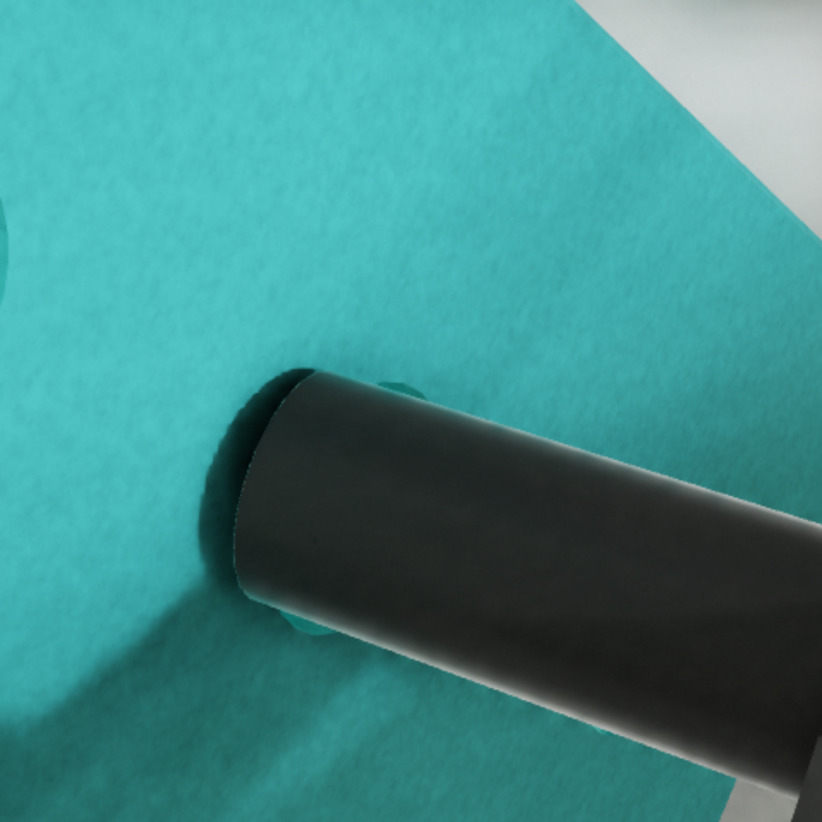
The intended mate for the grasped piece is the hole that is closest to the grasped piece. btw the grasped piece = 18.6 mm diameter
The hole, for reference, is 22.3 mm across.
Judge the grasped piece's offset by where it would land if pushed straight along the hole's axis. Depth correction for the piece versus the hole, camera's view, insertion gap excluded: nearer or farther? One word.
farther
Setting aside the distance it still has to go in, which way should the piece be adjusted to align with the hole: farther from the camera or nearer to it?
Farther
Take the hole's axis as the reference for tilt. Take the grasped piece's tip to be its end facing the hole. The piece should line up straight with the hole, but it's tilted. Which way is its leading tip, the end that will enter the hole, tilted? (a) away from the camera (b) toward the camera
b
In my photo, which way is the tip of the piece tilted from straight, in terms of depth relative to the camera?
Toward the camera
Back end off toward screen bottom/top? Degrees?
Toward screen top, 5°
